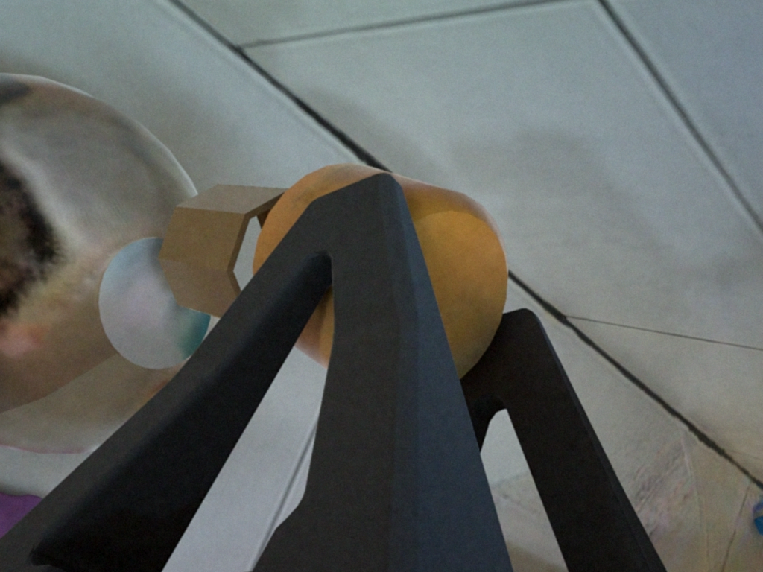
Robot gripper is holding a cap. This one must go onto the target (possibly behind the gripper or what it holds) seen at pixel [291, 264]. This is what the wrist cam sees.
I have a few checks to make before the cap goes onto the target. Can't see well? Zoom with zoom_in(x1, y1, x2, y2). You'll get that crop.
zoom_in(170, 20, 570, 420)
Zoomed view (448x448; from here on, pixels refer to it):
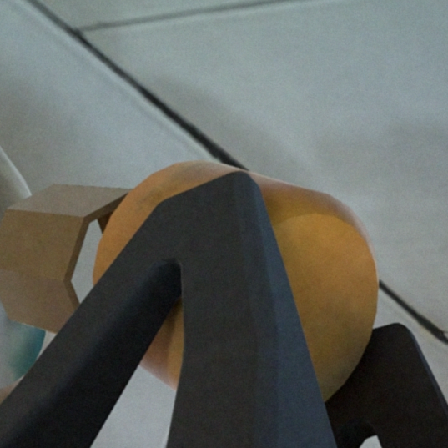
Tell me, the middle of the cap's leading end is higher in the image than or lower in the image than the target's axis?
higher
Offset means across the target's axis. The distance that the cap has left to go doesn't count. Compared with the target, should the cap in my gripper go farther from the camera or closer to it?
It should go farther from the camera.
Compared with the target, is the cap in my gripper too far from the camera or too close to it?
It's too close to the camera.
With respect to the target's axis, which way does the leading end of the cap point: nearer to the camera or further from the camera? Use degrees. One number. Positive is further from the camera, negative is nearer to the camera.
5
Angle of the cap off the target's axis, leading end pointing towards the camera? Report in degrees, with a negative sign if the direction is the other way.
-5
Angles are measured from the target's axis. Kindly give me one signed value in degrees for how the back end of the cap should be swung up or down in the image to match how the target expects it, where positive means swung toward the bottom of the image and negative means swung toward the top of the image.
-11°
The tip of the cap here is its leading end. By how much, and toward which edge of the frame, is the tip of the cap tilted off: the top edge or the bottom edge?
11° toward the top edge
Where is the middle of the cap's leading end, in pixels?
(189, 268)
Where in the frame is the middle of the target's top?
(135, 273)
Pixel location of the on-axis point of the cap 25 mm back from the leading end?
(288, 318)
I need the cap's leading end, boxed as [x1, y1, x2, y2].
[92, 159, 274, 370]
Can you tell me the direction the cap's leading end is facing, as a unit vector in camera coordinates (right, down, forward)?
[-0.57, -0.30, 0.76]
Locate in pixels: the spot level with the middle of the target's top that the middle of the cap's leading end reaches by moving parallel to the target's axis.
(124, 258)
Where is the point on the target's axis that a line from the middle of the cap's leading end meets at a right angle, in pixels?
(200, 284)
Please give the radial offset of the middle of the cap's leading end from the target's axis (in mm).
3.6 mm
